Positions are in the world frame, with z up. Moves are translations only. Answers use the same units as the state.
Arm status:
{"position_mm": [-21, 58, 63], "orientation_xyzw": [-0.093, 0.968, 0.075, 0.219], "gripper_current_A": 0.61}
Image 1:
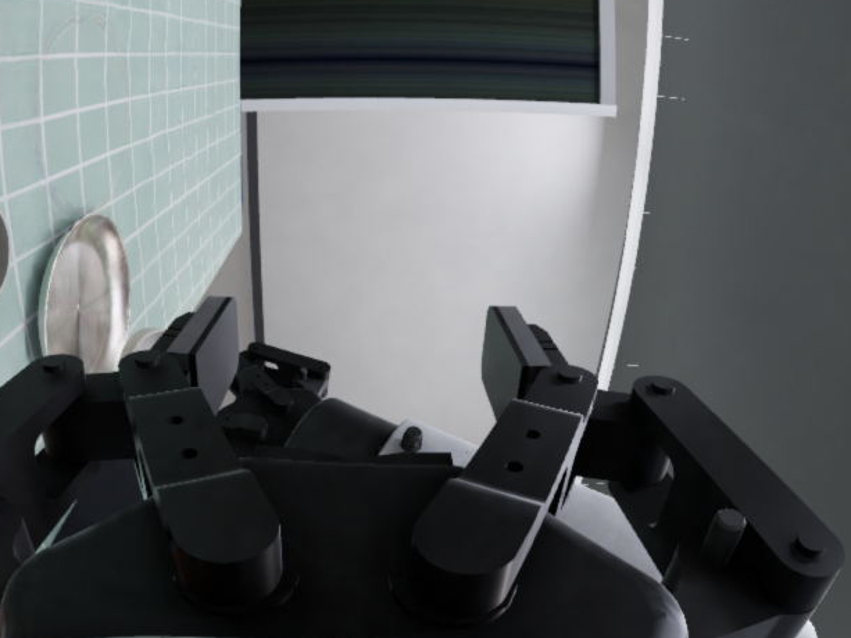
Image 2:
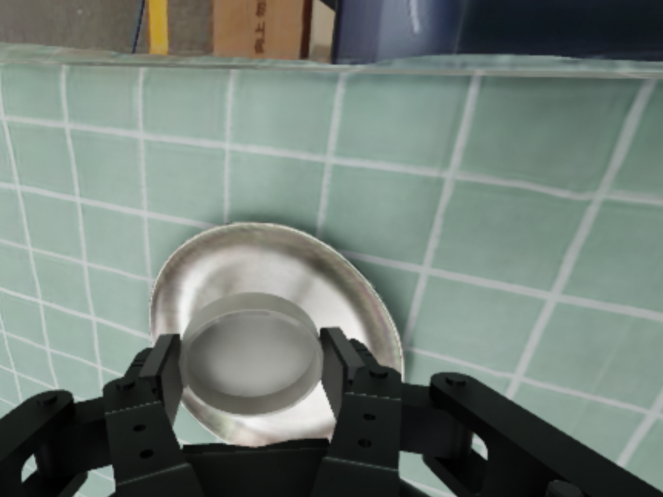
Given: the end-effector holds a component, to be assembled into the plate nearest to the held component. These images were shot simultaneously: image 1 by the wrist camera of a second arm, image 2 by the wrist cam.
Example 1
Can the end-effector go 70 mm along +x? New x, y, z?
[49, 58, 63]
